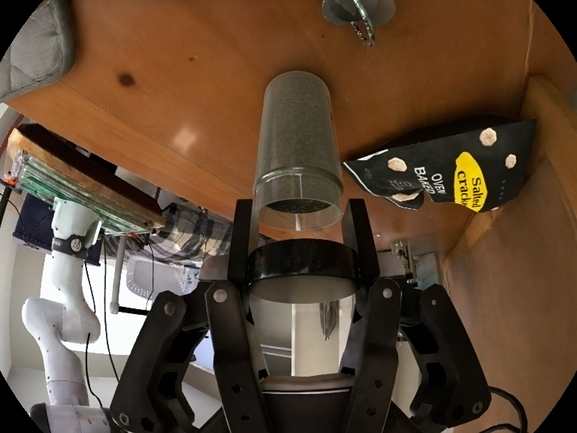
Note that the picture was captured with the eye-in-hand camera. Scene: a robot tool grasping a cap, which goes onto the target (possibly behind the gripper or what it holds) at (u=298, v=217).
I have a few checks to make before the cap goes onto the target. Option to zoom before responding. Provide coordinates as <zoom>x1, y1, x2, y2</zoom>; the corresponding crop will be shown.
<zoom>210, 130, 400, 320</zoom>
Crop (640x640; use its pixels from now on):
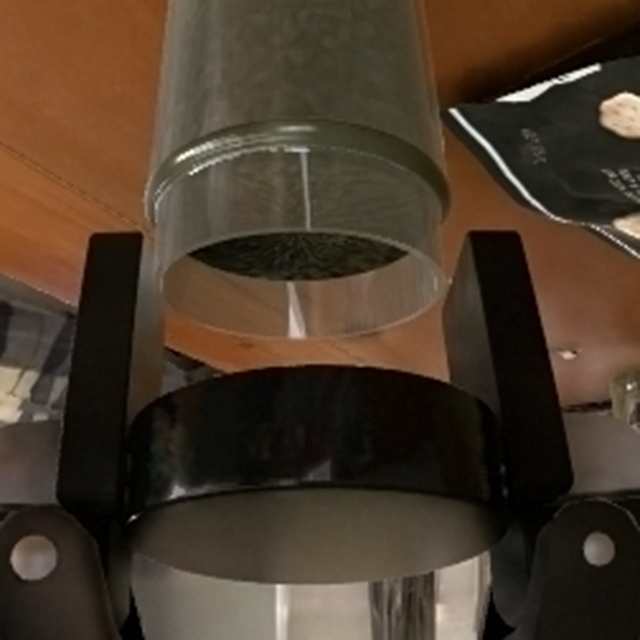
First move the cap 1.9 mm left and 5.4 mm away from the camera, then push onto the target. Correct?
Not yet. Swing the cap's back end 11.5 degrees away from the camera, pivoting on its leading end. Then make that move, and push it straight on.
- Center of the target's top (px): (298, 293)
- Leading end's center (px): (313, 449)
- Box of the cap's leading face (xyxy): [129, 362, 499, 505]
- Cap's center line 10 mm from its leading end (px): (314, 528)
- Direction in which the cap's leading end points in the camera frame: [0.02, -0.83, 0.56]
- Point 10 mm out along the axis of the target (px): (298, 363)
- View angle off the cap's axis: 68.2 degrees
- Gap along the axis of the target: 22.5 mm
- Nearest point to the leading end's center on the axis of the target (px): (298, 457)
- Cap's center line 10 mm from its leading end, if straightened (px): (314, 531)
